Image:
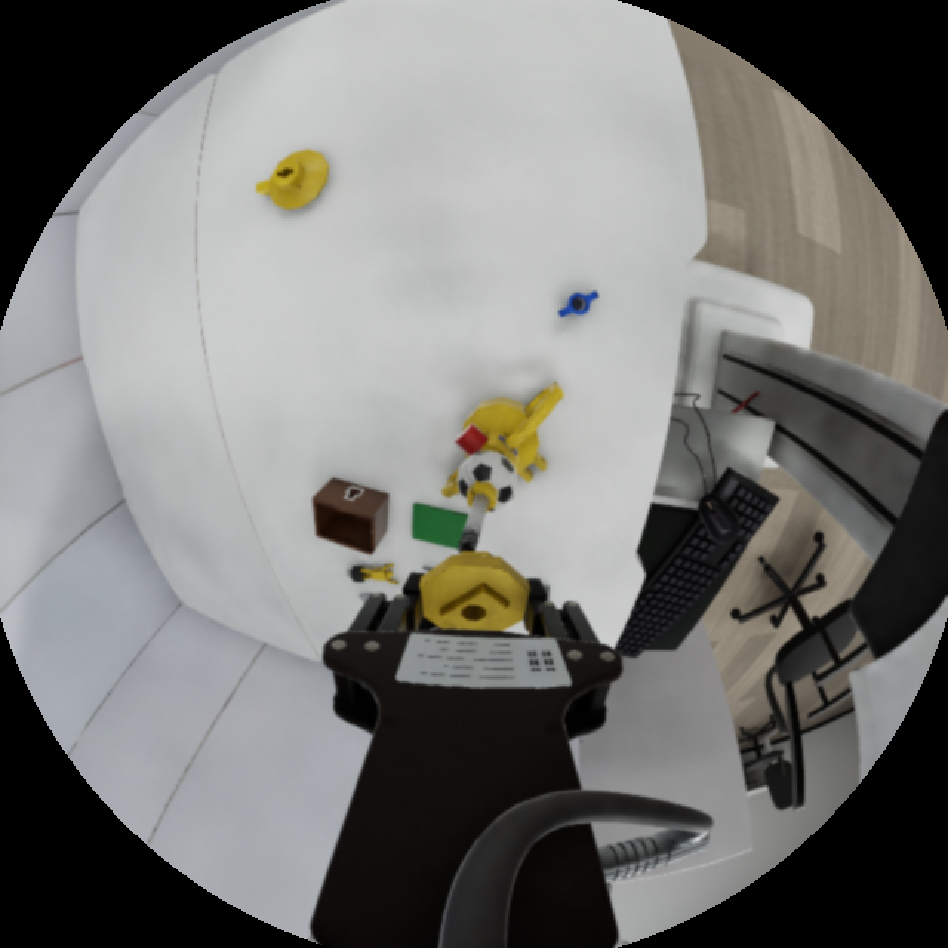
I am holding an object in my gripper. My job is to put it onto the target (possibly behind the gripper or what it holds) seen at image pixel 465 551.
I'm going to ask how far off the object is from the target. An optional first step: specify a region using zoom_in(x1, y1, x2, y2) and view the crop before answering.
zoom_in(400, 510, 550, 660)
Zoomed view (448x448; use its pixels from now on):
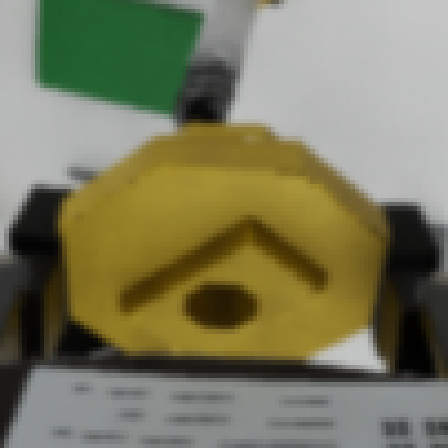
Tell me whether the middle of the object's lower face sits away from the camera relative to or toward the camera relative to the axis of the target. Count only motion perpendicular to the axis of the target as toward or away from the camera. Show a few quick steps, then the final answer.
Leading end at [224, 185], target at [197, 125]
Gap along the axis ≈ 16.7 mm
Pushed straight on, it lands at [240, 122]
Its miss has a component of 14.3 px toward the camera
Scale that way ≈ 4.1 px/mm
Offset = 14.3 / 4.1 = 3.5 mm
So: toward
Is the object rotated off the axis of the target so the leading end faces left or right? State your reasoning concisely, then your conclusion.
Leading end at [224, 185]
20 mm back along its center line: [221, 274]
If it were straight, that would be at [201, 273]
The difference has a component of 20.1 px right
At about 6.63 px/mm, that's 20.1 / 6.63 = 3.0 mm
Its tail end leans asin(3.0 / 20) = 9° that way, so its leading end points left
So: left
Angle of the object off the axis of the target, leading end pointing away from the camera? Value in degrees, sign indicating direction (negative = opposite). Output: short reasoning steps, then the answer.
Leading end at [224, 185]
20 mm back along its center line: [221, 274]
If it were straight, that would be at [201, 273]
The difference has a component of 3.2 px toward the camera
At about 4.14 px/mm, that's 3.2 / 4.14 = 0.8 mm
Its tail end leans asin(0.8 / 20) = 2° that way, so its leading end points away from the camera
So: 2
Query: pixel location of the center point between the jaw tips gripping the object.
[222, 252]
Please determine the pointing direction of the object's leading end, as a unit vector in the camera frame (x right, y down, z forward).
[0.02, -0.46, 0.89]
